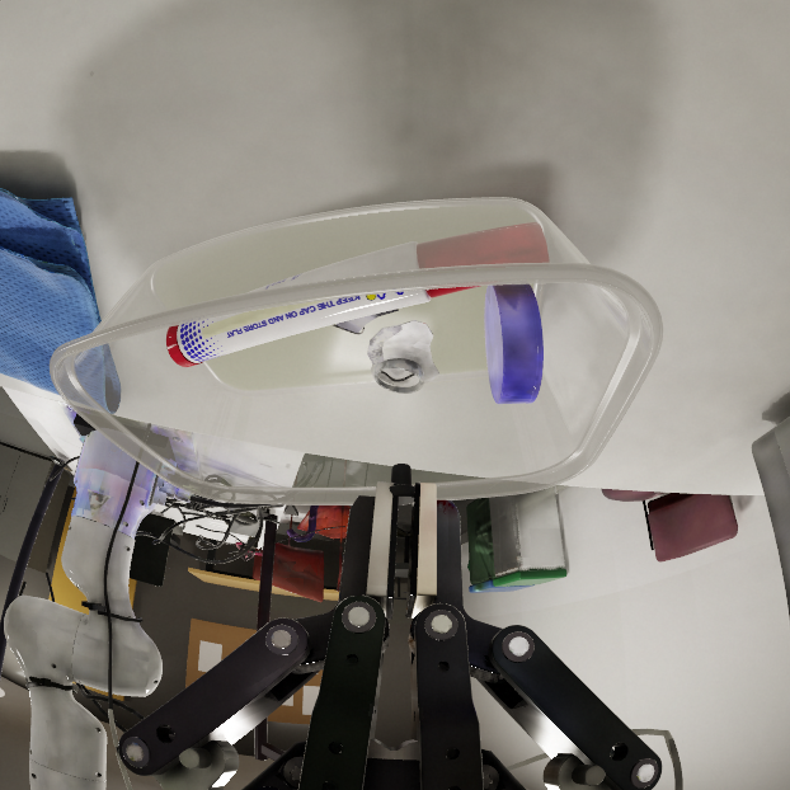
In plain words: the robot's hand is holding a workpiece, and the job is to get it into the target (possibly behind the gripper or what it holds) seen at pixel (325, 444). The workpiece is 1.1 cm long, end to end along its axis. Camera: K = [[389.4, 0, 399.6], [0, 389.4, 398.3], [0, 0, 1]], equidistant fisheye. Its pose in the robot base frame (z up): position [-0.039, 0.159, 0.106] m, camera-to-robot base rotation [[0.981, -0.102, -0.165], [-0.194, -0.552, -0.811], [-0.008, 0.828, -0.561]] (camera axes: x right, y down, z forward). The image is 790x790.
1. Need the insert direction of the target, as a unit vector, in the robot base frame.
[0.00, 0.00, -1.00]
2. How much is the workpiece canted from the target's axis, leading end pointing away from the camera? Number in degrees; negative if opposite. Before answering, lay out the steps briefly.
If it were straight, the workpiece would be seen about 66° from end-on
It's seen about 66° from end-on
Its tail end leans 66 - 66 = 0°
Answer: 0
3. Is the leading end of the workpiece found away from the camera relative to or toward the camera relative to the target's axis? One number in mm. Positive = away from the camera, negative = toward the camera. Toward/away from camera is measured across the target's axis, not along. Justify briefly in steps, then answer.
Leading end at (401, 466), target at (325, 444)
Gap along the axis ≈ 2.6 mm
Pushed straight in, it lands at (401, 458)
Its miss has a component of 9.6 px away from the camera
Scale that way ≈ 1.47 px/mm
Offset = 9.6 / 1.47 = 6.5 mm
Answer: 6.5
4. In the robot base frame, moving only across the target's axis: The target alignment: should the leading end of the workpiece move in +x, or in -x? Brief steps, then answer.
Move right ≈ -23.0 mm, along [0.96, -0.30, 0.00]
Move away from the camera ≈ -6.5 mm, along [-0.30, -0.96, 0.00]
x: -23.0 × 0.96 + -6.5 × -0.3 = -20.1 mm
Answer: -x
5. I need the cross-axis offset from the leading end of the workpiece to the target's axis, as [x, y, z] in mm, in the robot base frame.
[-20.0, 13.0, 0.0]
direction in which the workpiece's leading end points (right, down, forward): [0.00, -0.83, 0.56]
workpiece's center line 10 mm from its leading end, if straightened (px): (401, 497)
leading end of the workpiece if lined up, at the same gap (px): (324, 452)
